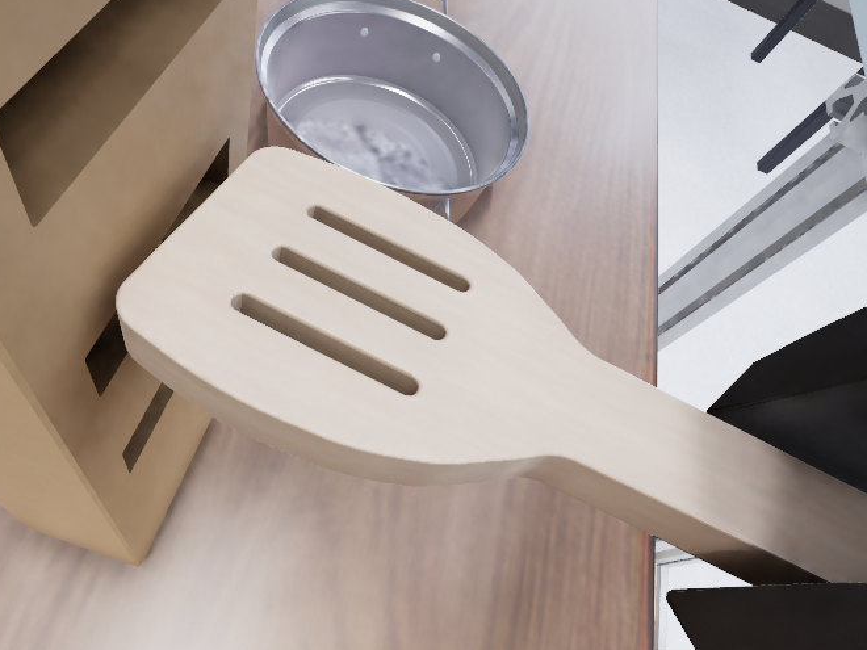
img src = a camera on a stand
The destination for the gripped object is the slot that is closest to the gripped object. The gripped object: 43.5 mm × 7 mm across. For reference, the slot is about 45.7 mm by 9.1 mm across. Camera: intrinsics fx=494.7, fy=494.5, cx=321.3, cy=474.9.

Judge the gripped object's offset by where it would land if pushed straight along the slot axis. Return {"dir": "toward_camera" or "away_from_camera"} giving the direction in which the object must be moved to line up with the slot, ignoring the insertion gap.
{"dir": "away_from_camera"}
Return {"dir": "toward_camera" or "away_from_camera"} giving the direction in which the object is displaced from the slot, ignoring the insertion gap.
{"dir": "toward_camera"}
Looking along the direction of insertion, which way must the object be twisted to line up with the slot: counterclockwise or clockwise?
counterclockwise
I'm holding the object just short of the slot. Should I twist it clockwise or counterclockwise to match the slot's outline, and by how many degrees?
Counterclockwise, 3 degrees.
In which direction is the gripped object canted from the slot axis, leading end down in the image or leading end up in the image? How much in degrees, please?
4 degrees up
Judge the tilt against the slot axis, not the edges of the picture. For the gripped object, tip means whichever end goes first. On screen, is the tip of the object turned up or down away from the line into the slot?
up
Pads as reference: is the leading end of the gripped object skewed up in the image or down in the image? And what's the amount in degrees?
1 degree up
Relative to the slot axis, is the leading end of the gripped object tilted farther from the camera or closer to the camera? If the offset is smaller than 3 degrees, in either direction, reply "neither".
Farther
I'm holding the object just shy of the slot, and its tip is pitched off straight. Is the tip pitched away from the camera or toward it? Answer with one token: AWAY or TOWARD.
AWAY
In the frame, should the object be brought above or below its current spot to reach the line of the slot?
Below
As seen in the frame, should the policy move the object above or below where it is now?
Below
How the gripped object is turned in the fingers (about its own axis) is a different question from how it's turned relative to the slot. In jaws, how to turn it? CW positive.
-10°
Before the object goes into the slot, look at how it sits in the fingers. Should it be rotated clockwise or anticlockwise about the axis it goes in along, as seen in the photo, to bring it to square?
It should be rotated anticlockwise.
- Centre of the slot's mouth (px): (169, 257)
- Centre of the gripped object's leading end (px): (192, 233)
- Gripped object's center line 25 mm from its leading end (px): (360, 317)
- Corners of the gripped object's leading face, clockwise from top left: (257, 141), (254, 186), (115, 341), (103, 299)
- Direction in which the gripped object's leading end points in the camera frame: [-0.89, -0.45, 0.02]
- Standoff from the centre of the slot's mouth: 4.0 mm
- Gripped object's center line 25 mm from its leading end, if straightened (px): (366, 305)
